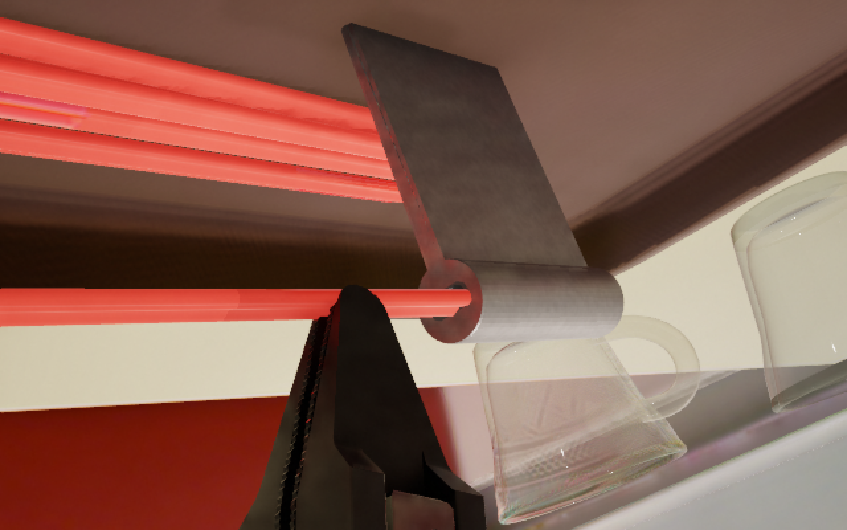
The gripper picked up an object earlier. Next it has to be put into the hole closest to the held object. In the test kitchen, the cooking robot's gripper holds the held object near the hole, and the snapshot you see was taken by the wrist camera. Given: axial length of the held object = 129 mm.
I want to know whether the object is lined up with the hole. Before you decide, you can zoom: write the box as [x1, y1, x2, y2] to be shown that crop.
[410, 230, 560, 380]
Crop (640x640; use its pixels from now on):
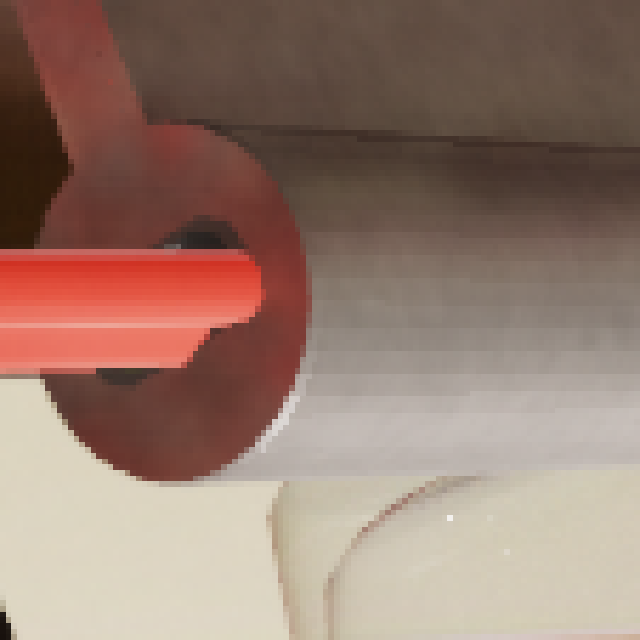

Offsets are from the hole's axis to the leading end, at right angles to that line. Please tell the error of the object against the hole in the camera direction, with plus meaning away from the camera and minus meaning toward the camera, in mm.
-4.3 mm

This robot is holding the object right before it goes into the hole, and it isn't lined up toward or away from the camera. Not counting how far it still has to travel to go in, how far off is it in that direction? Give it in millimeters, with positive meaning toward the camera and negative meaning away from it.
+4.3 mm

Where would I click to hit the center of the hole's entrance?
[165, 302]

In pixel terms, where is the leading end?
[204, 309]

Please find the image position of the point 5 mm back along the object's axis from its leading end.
[108, 310]

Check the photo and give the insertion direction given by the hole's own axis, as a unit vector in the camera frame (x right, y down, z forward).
[0.64, 0.03, 0.76]

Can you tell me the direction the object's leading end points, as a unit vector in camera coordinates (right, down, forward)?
[0.74, 0.02, 0.67]

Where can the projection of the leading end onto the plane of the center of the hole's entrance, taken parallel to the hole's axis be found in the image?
[252, 309]

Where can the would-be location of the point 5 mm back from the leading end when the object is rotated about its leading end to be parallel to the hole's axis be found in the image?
[121, 308]
